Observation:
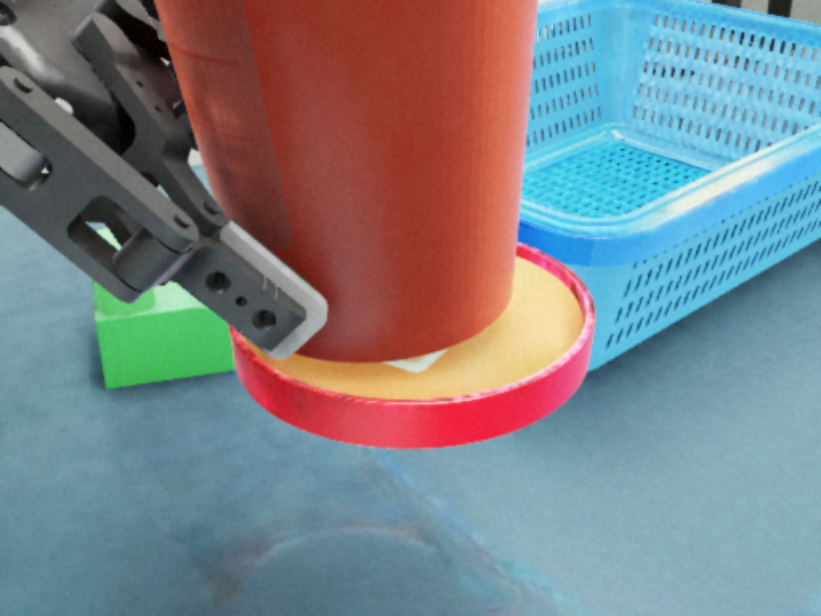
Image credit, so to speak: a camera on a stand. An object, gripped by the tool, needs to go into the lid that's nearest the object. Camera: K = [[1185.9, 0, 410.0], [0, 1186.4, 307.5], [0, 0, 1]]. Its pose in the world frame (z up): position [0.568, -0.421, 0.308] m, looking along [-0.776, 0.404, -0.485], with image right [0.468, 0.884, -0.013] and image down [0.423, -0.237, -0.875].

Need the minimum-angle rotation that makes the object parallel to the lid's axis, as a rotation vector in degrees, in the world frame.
[-3, 2, 0]

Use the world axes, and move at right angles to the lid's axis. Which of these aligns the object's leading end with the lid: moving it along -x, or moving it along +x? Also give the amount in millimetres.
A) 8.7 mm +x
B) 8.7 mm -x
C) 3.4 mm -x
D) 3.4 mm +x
D

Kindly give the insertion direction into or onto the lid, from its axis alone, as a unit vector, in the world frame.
[0.00, 0.00, -1.00]

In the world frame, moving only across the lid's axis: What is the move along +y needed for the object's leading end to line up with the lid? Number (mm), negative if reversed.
+9.4

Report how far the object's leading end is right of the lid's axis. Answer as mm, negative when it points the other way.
-9.9

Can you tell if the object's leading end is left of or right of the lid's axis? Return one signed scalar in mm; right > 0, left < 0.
-9.9

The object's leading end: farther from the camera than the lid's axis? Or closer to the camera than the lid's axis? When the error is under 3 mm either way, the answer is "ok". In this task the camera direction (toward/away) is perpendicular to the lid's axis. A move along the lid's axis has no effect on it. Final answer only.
ok

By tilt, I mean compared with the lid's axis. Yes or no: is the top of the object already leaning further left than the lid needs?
yes

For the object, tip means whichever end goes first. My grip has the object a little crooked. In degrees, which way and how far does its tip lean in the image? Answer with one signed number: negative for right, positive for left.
-4°
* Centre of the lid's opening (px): [411, 303]
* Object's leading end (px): [380, 296]
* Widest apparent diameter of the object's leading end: 264 px
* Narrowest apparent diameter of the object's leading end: 124 px
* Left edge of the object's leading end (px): [248, 307]
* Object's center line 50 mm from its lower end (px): [365, 147]
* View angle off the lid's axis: 61°
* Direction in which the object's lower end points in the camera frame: [0.08, 0.88, 0.47]
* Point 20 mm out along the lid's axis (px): [410, 246]
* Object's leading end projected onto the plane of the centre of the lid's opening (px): [380, 305]
